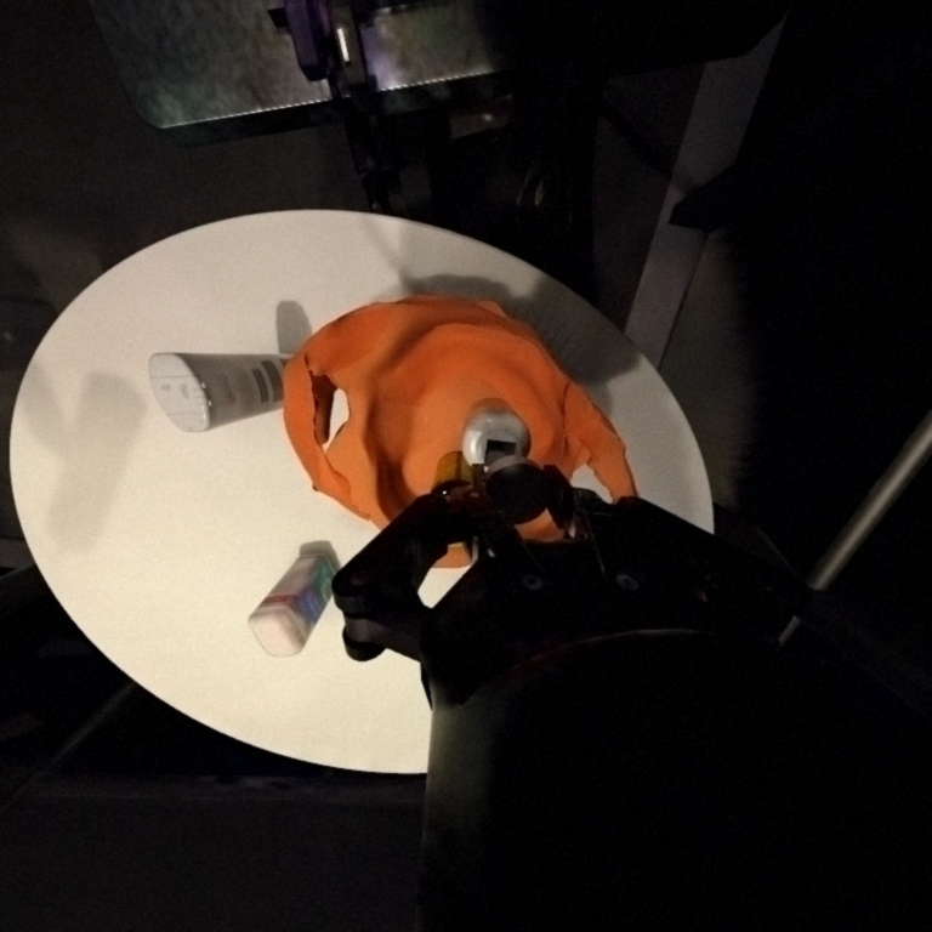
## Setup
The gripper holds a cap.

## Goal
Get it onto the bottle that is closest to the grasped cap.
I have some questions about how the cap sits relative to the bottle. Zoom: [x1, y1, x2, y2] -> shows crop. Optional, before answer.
[450, 410, 580, 540]
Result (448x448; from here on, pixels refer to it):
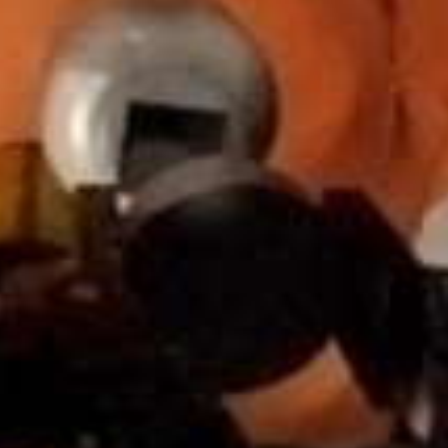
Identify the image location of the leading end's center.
(214, 251)
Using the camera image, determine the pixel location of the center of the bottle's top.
(170, 154)
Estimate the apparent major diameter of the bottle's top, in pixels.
155 px
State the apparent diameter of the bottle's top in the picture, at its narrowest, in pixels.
143 px
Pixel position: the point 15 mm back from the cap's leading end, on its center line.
(229, 290)
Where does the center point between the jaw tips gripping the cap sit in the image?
(211, 235)
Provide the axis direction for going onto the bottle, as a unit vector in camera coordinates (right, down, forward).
[0.01, -0.38, 0.93]
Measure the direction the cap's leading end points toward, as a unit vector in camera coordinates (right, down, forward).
[-0.01, -0.38, 0.93]
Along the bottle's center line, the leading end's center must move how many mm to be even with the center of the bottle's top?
33.3 mm
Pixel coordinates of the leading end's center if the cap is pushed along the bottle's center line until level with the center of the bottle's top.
(190, 183)
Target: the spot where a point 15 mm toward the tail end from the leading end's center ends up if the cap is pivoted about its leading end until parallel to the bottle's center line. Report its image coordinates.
(227, 290)
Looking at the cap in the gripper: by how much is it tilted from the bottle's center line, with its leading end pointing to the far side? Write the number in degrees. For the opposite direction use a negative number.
-0.4
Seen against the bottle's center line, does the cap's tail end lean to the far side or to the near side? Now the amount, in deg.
Far side, 0.4 deg
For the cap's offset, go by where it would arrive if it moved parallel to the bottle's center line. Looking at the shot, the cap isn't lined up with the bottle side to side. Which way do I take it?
Left
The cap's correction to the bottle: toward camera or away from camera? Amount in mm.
Toward camera, 7.8 mm.
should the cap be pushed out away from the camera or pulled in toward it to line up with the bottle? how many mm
pulled in toward the camera, 7.8 mm
